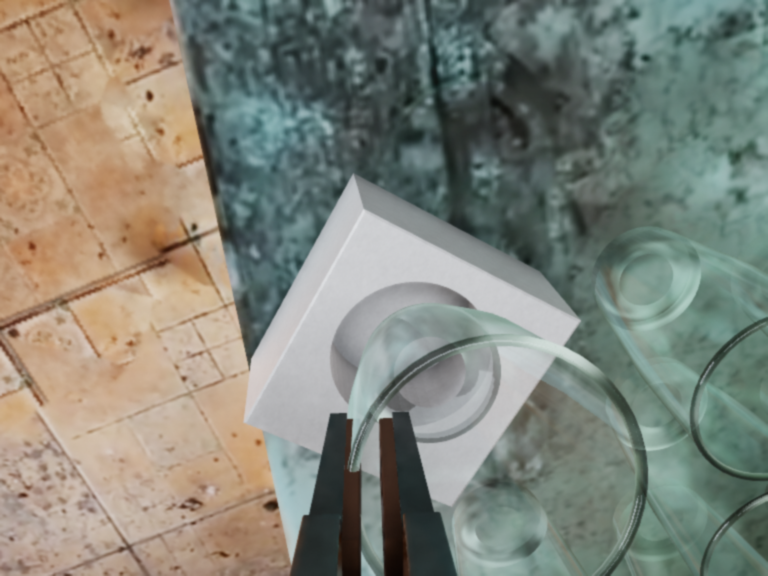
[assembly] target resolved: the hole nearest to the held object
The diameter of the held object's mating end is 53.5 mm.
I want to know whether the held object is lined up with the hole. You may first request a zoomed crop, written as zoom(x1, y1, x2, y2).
zoom(230, 116, 690, 576)
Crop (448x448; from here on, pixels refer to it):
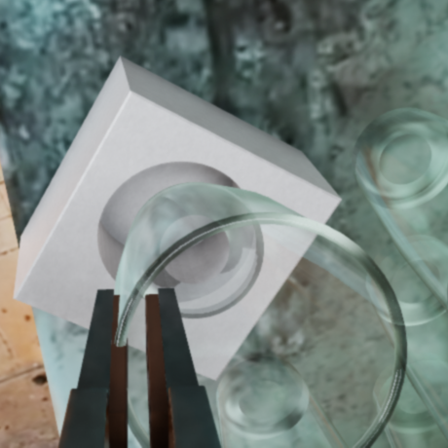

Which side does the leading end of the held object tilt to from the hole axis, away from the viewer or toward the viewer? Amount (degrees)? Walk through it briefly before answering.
If it were straight, the held object would be seen about 30° from end-on
It's seen about 15° from end-on
Its back end leans 30 - 15 = 15° toward the viewer, so its leading end points away from the viewer
Answer: away, 15°

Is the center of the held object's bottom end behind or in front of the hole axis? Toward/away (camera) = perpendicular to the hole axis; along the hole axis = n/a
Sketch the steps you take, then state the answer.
Leading end at (192, 246), hole at (176, 235)
Gap along the axis ≈ 19.1 mm
Pushed straight in, it lands at (184, 221)
Its miss has a component of 10.6 px toward the viewer
Scale that way ≈ 2.37 px/mm
Offset = 10.6 / 2.37 = 4.5 mm
Answer: in front

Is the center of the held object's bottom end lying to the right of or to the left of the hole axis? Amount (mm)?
right, 4.2 mm

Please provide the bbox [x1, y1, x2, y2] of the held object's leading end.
[127, 181, 256, 309]

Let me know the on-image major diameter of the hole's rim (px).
159 px

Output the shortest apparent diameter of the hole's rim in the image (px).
139 px

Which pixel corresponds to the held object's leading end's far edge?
(212, 305)

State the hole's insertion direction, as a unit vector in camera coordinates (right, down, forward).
[-0.11, -0.38, 0.92]

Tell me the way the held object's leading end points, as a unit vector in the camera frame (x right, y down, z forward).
[-0.08, -0.11, 0.99]

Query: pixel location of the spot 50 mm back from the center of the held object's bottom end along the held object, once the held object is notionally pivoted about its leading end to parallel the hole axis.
(220, 329)
